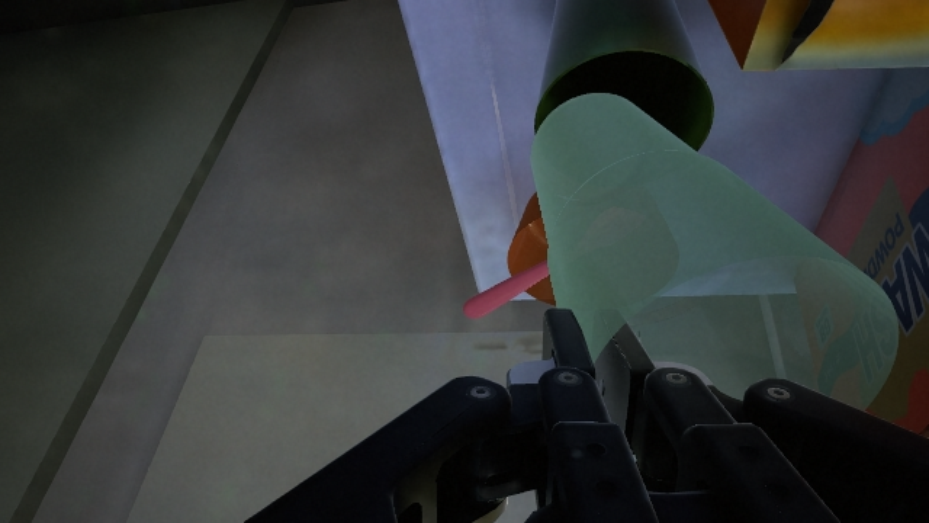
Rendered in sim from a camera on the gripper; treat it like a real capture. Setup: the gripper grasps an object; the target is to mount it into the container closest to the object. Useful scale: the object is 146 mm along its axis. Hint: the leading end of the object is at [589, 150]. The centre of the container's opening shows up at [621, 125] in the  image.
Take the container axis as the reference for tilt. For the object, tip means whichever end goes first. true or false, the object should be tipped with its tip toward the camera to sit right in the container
true
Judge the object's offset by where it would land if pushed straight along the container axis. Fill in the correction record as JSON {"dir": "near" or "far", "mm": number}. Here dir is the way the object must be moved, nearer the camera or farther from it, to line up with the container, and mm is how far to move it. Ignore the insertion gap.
{"dir": "near", "mm": 2.1}
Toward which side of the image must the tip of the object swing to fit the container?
Right
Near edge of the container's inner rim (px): [619, 51]
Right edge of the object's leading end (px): [648, 138]
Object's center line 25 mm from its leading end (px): [604, 174]
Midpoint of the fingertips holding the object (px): [580, 342]
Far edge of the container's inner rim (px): [623, 185]
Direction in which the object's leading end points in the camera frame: [-0.08, -0.55, 0.83]
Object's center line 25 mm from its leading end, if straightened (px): [590, 190]
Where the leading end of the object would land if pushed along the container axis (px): [588, 132]
